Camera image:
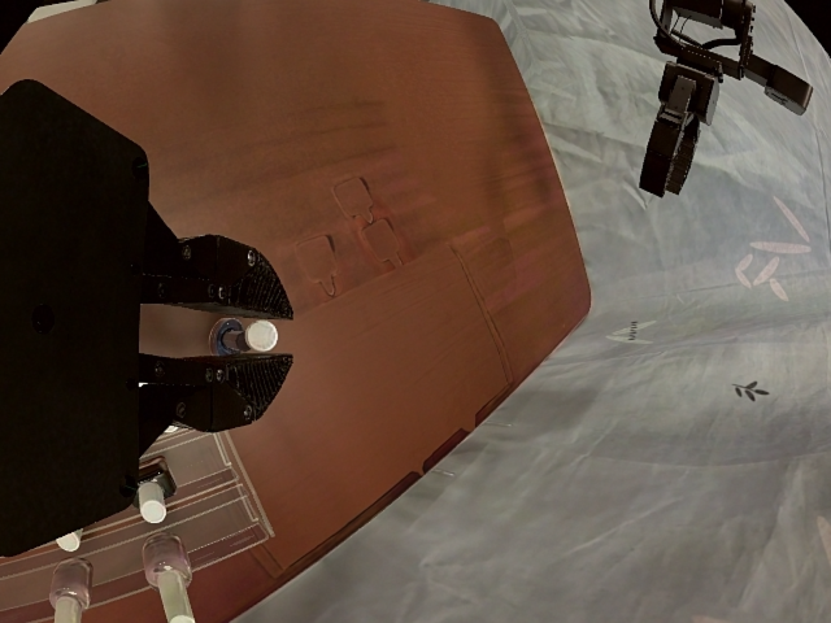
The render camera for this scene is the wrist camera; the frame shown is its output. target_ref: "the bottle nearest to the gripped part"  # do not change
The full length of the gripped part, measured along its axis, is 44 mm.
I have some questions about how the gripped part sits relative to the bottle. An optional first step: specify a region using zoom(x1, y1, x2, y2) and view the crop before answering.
zoom(200, 250, 330, 380)
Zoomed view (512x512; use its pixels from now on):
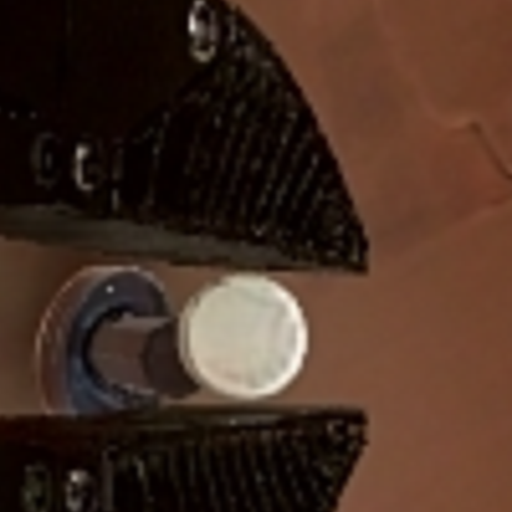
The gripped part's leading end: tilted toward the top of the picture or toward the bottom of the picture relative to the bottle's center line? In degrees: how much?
down, 1°
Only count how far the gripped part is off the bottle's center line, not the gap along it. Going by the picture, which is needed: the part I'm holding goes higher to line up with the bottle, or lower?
lower
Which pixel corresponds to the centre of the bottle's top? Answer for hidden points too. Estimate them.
(178, 359)
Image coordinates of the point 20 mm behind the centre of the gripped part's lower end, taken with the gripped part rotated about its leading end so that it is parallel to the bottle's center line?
(277, 340)
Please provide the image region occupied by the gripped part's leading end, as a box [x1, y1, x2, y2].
[177, 278, 293, 397]
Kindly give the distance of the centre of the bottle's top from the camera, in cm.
25.1 cm
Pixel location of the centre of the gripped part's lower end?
(235, 338)
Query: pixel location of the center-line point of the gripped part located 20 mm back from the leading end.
(239, 338)
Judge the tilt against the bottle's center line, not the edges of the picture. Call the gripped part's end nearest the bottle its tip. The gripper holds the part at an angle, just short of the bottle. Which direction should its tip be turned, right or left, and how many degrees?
Left, 15 degrees
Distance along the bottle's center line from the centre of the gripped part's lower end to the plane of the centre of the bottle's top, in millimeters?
Hard to tell from nearly end-on: roughly 18 to 44 mm. A side view would settle it.
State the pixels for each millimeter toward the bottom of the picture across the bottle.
6.3
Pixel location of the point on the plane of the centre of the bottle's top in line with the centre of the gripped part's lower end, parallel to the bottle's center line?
(192, 335)
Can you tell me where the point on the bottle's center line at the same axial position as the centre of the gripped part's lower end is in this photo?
(219, 364)
